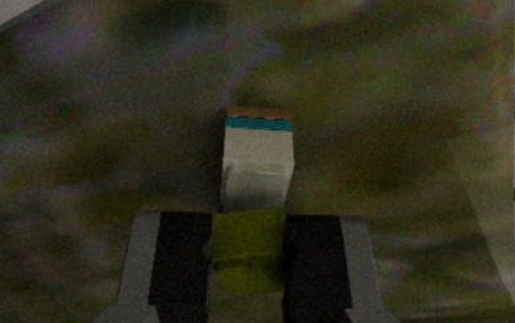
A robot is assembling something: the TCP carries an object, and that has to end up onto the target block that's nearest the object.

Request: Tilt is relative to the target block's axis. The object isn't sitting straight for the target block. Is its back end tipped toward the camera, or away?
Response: Away
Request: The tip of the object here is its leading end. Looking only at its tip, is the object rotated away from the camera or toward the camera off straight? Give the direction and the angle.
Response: Toward the camera, 2°
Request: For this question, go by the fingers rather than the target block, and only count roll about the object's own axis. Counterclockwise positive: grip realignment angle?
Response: -17°
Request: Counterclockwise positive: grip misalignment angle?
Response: +17°
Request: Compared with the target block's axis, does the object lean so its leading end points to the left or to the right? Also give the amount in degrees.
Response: 0 deg
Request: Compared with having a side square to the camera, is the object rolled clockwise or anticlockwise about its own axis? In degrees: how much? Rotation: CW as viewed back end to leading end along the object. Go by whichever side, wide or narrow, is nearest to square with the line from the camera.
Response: 14 deg anticlockwise
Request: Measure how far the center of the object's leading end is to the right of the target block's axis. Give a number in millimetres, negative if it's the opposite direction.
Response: 0.2
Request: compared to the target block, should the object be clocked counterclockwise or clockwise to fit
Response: clockwise
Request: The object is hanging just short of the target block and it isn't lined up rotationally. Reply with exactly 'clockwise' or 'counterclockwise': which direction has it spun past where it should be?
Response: counterclockwise
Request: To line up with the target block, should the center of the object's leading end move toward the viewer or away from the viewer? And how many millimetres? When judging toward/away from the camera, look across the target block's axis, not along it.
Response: 0.2 mm away
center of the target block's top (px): [253, 200]
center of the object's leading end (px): [253, 227]
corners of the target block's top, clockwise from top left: [226, 170], [289, 174], [276, 226], [221, 222]
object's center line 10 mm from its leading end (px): [253, 273]
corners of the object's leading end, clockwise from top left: [208, 214], [281, 205], [295, 239], [229, 247]
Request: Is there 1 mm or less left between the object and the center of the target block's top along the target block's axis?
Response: no
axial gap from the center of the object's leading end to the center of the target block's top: 7.0 mm
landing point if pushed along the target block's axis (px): [254, 199]
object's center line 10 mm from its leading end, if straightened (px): [253, 273]
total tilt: 2 deg
